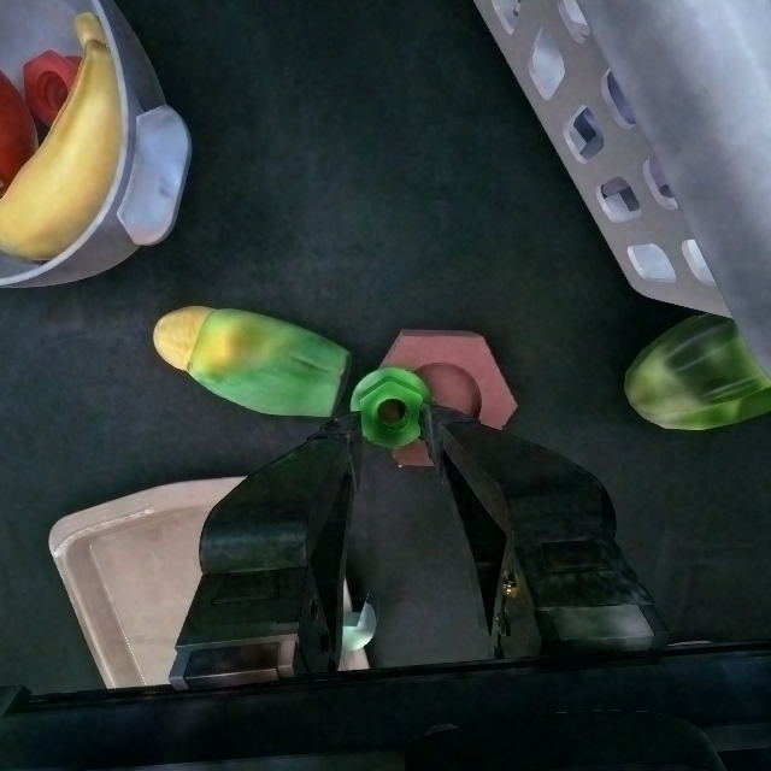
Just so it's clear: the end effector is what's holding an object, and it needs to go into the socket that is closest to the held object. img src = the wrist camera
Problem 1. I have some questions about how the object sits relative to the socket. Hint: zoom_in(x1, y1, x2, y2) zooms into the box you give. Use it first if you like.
zoom_in(210, 230, 480, 500)
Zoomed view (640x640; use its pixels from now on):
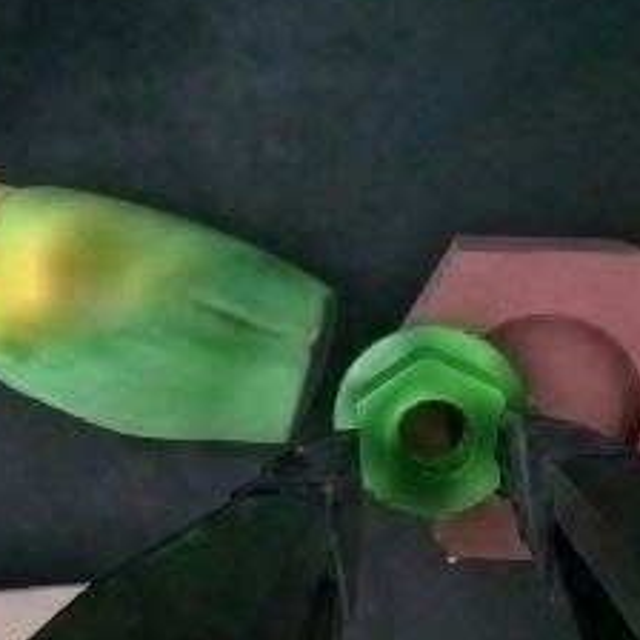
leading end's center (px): (430, 420)
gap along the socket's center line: 0.11 cm
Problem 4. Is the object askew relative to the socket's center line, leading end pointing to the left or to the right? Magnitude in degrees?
left, 3°
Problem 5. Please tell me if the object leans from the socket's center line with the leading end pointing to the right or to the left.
left
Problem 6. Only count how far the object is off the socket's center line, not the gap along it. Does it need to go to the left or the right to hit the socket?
right
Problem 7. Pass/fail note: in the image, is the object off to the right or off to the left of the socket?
Off to the left
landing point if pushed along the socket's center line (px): (431, 418)
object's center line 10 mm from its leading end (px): (432, 434)
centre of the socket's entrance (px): (544, 412)
